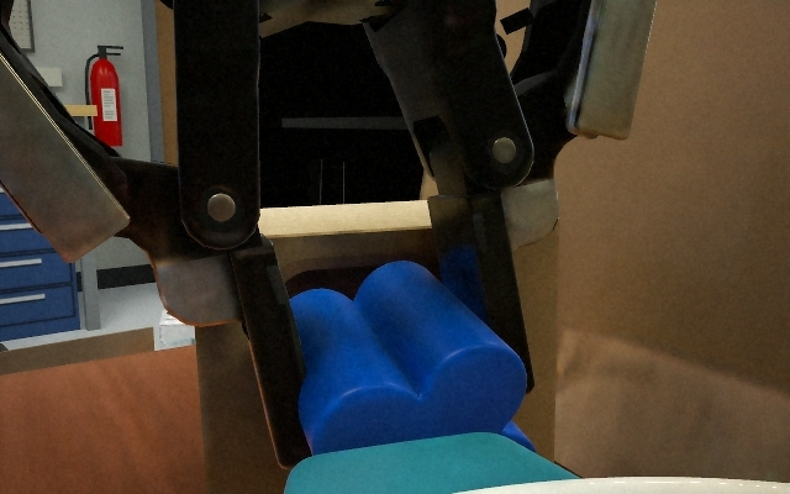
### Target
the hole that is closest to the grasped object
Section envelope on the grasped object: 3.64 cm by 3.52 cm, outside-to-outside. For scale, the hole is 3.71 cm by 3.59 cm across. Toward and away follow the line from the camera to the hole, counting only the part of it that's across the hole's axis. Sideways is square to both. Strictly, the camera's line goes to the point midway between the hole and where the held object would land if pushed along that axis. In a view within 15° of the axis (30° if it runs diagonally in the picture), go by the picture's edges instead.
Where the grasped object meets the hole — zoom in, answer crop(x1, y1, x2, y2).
crop(140, 110, 510, 480)
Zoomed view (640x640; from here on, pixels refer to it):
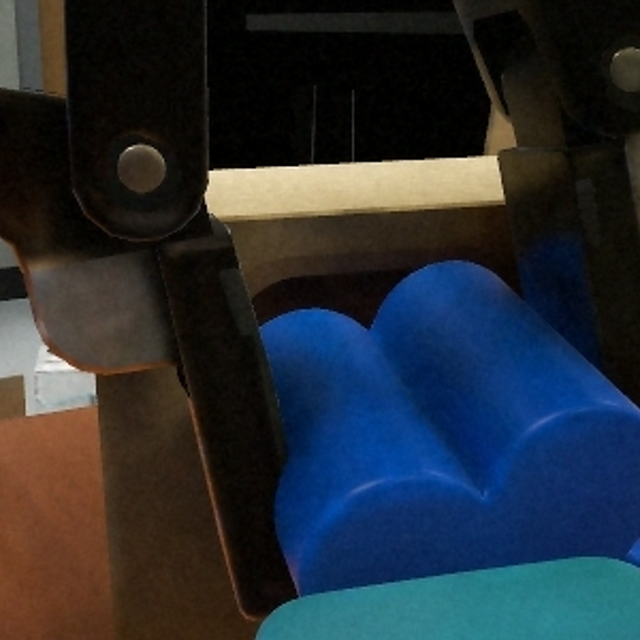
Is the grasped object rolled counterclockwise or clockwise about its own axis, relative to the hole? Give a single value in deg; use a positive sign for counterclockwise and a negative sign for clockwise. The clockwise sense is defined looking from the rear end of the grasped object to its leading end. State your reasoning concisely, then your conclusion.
Across its leading end, its midline runs from x=246, y=466 to x=525, y=365
Matched to the hole, that would run from x=240, y=434 to x=527, y=396
So it's rolled about 14° counterclockwise
Final answer: 14
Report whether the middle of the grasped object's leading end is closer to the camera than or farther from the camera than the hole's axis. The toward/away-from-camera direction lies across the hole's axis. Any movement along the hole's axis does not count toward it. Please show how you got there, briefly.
Leading end at x=389, y=414, hole at x=375, y=407
Gap along the axis ≈ 8.0 mm
Pushed straight in, it lands at x=377, y=394
Its miss has a component of 10.2 px closer to the camera
Scale that way ≈ 7.31 px/mm
Offset = 10.2 / 7.31 = 1.4 mm
Final answer: Closer
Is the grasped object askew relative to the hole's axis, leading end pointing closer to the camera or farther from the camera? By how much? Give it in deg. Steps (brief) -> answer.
Leading end at x=389, y=414
30 mm back along its center line: x=473, y=547
If it were straight, that would be at x=450, y=511
The difference has a component of 45.6 px farther from the camera
At about 9.15 px/mm, that's 45.6 / 9.15 = 5.0 mm
Its rear end leans asin(5.0 / 30) = 10° that way, so its leading end points closer to the camera
Final answer: 10 degrees closer
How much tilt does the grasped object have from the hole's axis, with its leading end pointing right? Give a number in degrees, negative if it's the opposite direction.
0
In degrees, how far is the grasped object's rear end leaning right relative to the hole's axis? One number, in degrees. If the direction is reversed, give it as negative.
0
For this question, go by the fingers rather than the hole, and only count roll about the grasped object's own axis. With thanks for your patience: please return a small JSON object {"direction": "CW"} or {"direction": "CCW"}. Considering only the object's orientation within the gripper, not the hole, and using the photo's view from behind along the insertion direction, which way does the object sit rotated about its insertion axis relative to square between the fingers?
{"direction": "CCW"}
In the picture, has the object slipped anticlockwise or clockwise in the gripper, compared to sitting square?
anticlockwise
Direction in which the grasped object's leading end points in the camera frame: [-0.32, -0.31, 0.90]
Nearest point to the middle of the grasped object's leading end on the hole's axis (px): x=388, y=428
